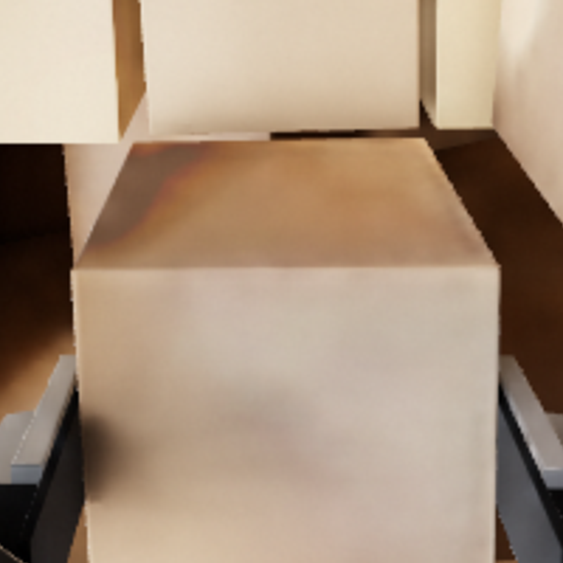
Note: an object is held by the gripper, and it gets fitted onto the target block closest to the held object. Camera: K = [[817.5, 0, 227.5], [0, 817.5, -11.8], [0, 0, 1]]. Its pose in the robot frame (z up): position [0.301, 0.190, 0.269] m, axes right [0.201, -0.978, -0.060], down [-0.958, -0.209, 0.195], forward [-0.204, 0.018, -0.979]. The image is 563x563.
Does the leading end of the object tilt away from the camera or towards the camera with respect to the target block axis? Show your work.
If it were straight, the object would be seen about 30° from end-on
It's seen about 28° from end-on
Its rear end leans 30 - 28 = 2° towards the camera, so its leading end points away from the camera
So: away
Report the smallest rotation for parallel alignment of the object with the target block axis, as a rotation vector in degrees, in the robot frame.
[0, -3, 0]
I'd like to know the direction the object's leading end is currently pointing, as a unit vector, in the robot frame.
[-0.05, 0.01, -1.00]
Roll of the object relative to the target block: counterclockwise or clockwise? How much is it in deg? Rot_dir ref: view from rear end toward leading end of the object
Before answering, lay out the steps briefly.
Across its leading end, its midline runs from [138, 270] to [424, 268]
Matched to the target block, that would run from [138, 271] to [424, 267]
So it's rolled about 1° clockwise
So: clockwise, 1 deg
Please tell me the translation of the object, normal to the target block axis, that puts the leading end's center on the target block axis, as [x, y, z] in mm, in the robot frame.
[-8.3, 29.5, 0.0]
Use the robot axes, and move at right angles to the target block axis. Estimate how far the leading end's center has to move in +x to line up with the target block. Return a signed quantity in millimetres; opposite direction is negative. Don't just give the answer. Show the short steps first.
Move right ≈ -29.9 mm, along [0.06, -1.00, 0.00]
Move away from the camera ≈ 6.6 mm, along [-1.00, -0.06, 0.00]
x: -29.9 × 0.06 + 6.6 × -1.0 = -8.4 mm
So: -8.4
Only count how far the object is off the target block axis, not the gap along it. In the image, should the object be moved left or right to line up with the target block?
Left
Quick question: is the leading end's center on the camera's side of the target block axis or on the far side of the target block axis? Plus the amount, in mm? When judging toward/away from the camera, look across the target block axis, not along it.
camera's side, 6.6 mm
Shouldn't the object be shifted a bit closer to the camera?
No
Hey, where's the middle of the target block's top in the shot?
[168, 175]
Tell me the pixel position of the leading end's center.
[280, 269]
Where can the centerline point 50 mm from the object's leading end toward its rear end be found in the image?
[286, 431]
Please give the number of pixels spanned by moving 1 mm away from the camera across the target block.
3.4
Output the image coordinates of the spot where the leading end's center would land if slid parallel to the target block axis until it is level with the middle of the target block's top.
[279, 171]
